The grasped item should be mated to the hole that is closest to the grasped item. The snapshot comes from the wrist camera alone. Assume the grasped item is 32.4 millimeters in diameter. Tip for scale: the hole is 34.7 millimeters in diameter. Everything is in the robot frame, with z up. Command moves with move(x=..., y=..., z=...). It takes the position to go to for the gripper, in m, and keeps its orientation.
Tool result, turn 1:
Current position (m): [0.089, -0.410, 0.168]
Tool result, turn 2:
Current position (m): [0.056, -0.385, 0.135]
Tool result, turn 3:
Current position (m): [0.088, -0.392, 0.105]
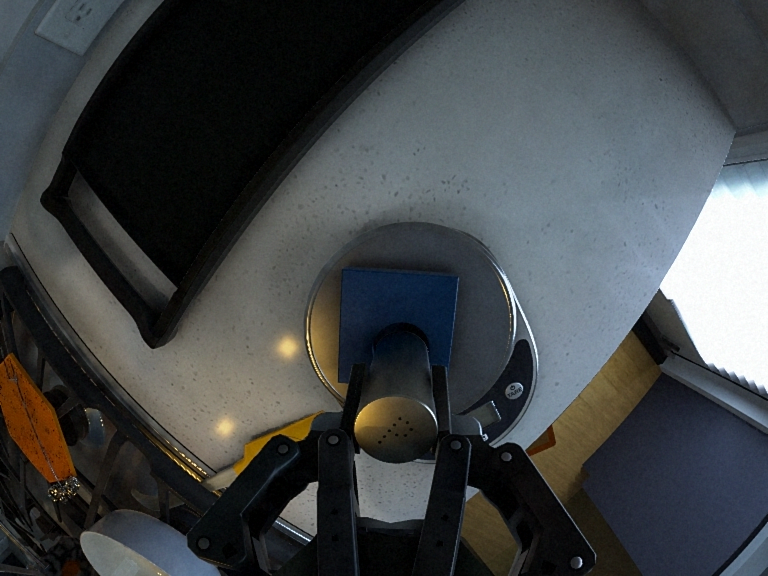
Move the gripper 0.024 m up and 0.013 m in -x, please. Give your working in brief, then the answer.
Now at [0.088, -0.392, 0.105]
Move by [-0.013, 0.000, 0.024]
x: 0.088 - 0.013 = 0.075
y: -0.392 + 0.000 = -0.392
z: 0.105 + 0.024 = 0.129
Answer: move(x=0.075, y=-0.392, z=0.129)
